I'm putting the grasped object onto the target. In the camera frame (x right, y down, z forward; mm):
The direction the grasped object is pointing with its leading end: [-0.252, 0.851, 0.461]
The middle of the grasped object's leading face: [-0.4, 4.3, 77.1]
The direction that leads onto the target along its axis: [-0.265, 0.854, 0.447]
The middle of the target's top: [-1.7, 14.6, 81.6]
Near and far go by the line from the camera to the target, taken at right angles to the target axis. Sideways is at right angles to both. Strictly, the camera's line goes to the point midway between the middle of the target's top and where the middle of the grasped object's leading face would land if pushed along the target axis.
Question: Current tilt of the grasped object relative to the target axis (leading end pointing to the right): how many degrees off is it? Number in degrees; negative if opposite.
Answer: 1

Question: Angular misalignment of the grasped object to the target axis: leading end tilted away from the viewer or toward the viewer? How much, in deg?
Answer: Away, 1°

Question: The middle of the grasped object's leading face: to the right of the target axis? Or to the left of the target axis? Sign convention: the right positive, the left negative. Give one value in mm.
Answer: -2

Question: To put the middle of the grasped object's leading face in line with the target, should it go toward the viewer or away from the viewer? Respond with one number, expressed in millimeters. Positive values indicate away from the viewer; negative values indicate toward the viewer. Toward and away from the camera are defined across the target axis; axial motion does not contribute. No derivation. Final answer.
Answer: -1
